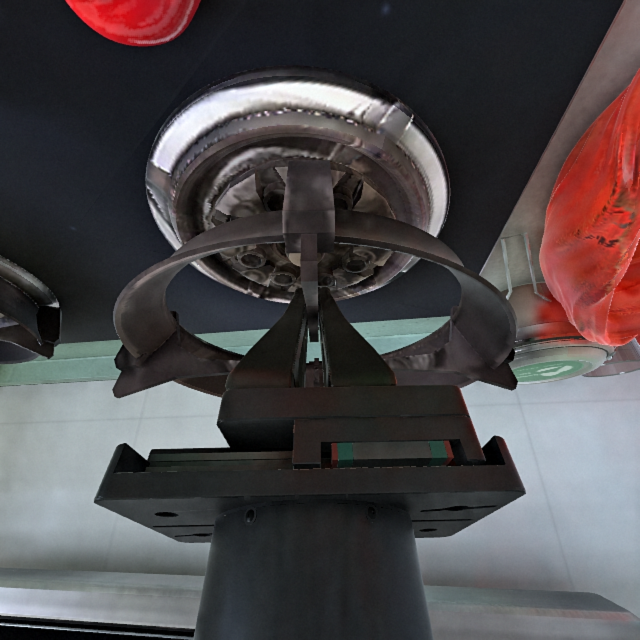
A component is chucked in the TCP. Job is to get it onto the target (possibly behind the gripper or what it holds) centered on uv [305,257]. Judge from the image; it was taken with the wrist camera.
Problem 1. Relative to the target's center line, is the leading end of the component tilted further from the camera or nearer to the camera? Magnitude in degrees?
Further, 1°

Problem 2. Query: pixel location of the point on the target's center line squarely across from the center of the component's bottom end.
(304, 306)

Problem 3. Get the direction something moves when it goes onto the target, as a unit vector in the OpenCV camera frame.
[-0.01, -0.89, 0.45]

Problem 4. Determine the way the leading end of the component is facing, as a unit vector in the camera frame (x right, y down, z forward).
[-0.02, -0.89, 0.46]

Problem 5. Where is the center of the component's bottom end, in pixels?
(314, 307)

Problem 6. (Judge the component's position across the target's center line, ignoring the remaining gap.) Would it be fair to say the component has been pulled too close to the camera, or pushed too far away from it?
pushed

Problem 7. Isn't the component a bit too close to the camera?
No

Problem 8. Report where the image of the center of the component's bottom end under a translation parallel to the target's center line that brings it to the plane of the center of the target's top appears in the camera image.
(314, 259)

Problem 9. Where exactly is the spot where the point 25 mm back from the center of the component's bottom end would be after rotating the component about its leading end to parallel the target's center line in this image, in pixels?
(314, 338)
